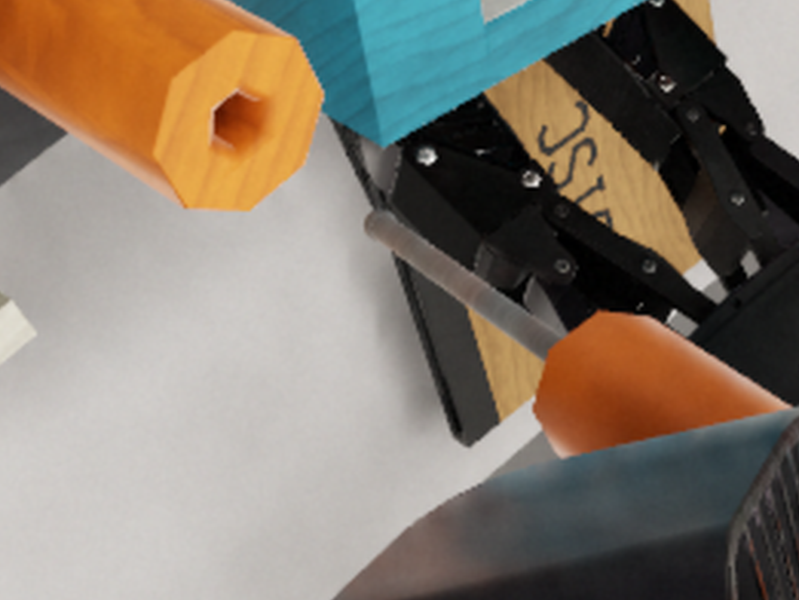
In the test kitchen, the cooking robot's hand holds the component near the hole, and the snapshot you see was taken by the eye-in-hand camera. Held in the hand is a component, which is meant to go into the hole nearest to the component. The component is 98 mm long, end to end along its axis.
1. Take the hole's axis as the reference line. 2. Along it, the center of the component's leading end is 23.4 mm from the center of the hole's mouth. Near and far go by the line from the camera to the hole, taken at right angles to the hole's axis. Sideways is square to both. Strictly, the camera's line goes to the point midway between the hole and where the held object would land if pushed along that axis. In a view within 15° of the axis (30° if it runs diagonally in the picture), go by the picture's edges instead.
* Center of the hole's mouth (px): [242, 123]
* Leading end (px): [373, 220]
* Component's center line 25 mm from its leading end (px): [479, 296]
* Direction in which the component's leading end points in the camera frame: [-0.57, -0.34, 0.74]
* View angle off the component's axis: 31 degrees
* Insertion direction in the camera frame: [-0.73, -0.41, 0.55]
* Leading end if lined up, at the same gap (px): [366, 198]
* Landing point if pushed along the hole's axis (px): [249, 145]
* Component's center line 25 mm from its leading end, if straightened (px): [523, 312]
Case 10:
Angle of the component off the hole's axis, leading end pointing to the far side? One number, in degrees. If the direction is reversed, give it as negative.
+15
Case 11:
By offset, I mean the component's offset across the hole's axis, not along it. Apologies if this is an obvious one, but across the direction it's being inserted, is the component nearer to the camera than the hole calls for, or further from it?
further
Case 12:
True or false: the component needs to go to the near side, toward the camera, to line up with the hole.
True
